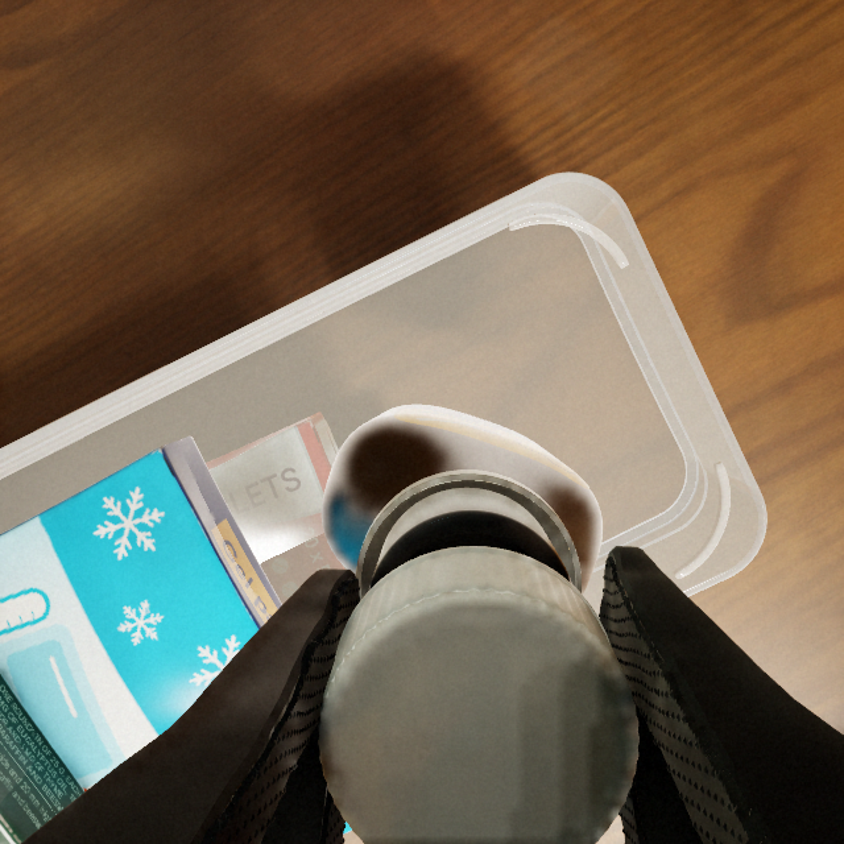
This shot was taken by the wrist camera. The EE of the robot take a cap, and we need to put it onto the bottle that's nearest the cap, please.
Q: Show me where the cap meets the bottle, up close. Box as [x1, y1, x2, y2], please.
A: [260, 374, 730, 844]
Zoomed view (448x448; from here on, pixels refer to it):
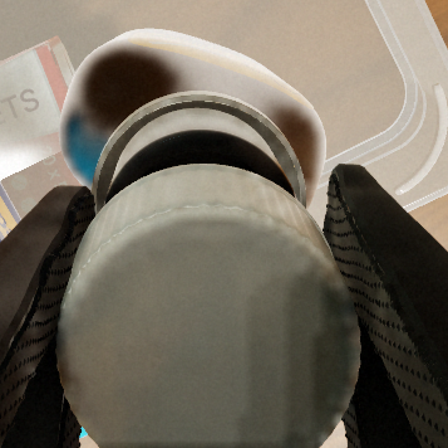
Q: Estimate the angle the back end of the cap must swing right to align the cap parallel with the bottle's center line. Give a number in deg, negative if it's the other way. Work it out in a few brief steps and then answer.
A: Leading end at (203, 293)
10 mm back along its center line: (206, 336)
If it were straight, that would be at (206, 332)
The difference has a component of 0.9 px left
At about 9.84 px/mm, that's 0.9 / 9.84 = 0.1 mm
Its back end leans asin(0.1 / 10) = 1° that way, so its leading end points right
Answer: +1
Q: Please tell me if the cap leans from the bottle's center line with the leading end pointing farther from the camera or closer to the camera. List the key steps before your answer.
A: Leading end at (203, 293)
10 mm back along its center line: (206, 336)
If it were straight, that would be at (206, 332)
The difference has a component of 4.2 px farther from the camera
At about 9.58 px/mm, that's 4.2 / 9.58 = 0.4 mm
Its back end leans asin(0.4 / 10) = 2° that way, so its leading end points closer to the camera
Answer: closer
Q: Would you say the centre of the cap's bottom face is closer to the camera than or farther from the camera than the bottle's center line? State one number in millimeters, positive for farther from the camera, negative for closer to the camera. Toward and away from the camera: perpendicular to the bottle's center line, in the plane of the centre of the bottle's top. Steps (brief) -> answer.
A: Leading end at (203, 293), bottle at (201, 229)
Gap along the axis ≈ 7.2 mm
Pushed straight on, it lands at (201, 270)
Its miss has a component of 41.4 px farther from the camera
Scale that way ≈ 7.94 px/mm
Offset = 41.4 / 7.94 = 5.2 mm
Answer: +5.2
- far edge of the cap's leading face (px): (215, 418)
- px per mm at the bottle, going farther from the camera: 8.0
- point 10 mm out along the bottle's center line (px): (204, 257)
